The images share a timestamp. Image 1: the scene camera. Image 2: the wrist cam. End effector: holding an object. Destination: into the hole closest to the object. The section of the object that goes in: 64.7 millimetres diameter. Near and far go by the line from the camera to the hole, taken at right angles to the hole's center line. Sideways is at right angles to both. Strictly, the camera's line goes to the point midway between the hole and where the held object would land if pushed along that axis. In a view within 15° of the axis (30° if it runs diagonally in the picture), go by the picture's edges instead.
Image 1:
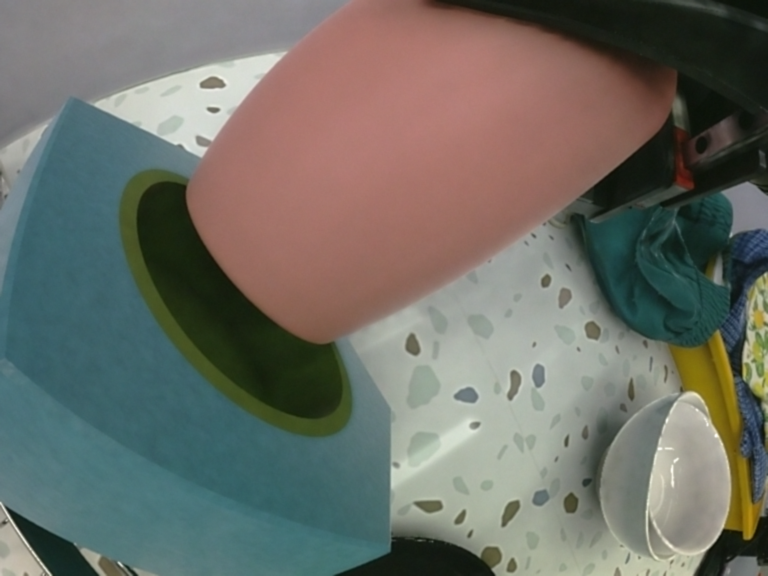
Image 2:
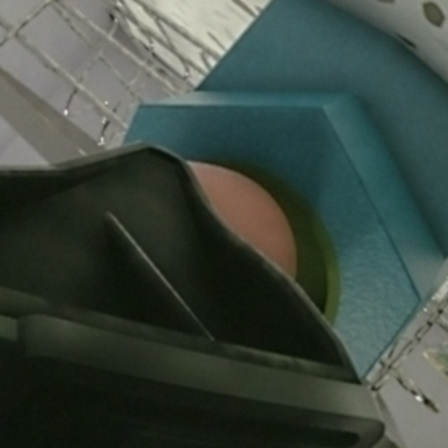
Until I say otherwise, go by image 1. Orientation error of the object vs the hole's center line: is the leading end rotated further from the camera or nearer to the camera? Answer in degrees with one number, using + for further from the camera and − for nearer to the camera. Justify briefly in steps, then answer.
Leading end at [260, 261]
50 mm back along its center line: [418, 132]
If it were straight, that would be at [423, 135]
The difference has a component of 1.8 px further from the camera
At about 1.11 px/mm, that's 1.8 / 1.11 = 1.6 mm
Its rear end leans asin(1.6 / 50) = 2° that way, so its leading end points nearer to the camera
Final answer: -2
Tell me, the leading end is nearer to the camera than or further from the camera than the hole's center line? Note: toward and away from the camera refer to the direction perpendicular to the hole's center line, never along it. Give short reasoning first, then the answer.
Image 1: leading end at [260, 261], hole at [252, 289]
Image 2: leading end at [219, 252], hole at [228, 275]
Let g be the gap along the axis, d the offset away from image 1's camera, and s the offset downward in image 1
s ≈ -3.9 mm
In image 1 it looks 5.9 mm out along the axis: 0.93 g + 0.36 d + 0.01 s = 5.9
In image 2 it looks -1.8 mm out along the axis: 0.55 g - 0.7 d - 0.46 s = -1.8
Solving: g = 3.4 mm, d = 7.8 mm
Final answer: Further
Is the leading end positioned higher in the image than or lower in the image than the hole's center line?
Higher
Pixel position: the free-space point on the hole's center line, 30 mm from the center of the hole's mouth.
[356, 205]
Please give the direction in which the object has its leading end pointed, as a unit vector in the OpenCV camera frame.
[-0.77, 0.63, 0.05]
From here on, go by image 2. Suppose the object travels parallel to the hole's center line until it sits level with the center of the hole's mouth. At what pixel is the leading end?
[224, 249]
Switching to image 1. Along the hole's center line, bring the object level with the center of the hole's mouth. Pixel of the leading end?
[250, 269]
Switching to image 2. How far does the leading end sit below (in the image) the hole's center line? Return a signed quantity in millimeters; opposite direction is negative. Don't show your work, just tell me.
-7.7
